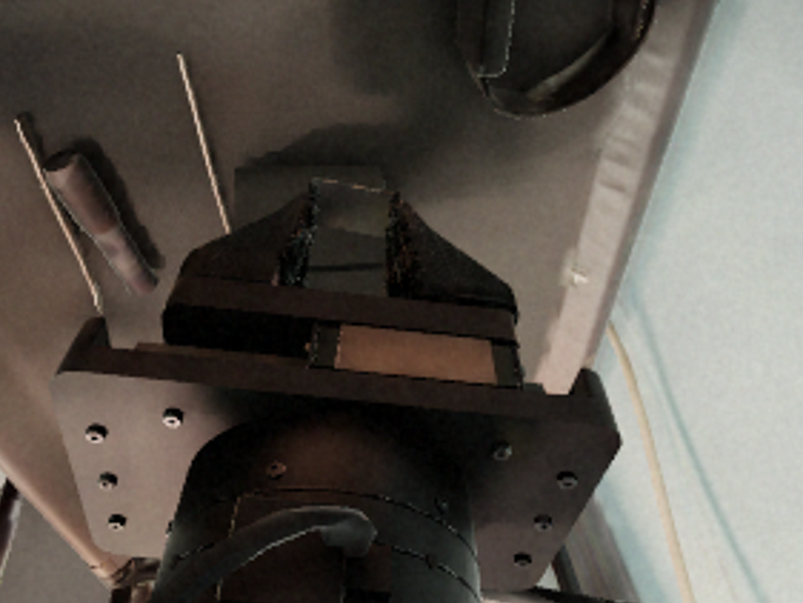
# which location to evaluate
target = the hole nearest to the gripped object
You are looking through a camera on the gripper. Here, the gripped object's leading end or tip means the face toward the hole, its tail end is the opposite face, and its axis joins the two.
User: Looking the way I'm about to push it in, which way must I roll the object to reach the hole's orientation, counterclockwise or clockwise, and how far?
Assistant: Counterclockwise, 19°.
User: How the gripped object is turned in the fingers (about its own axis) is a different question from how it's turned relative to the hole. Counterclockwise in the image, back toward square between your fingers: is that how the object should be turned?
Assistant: Yes
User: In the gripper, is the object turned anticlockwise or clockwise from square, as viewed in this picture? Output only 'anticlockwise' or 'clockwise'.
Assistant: clockwise
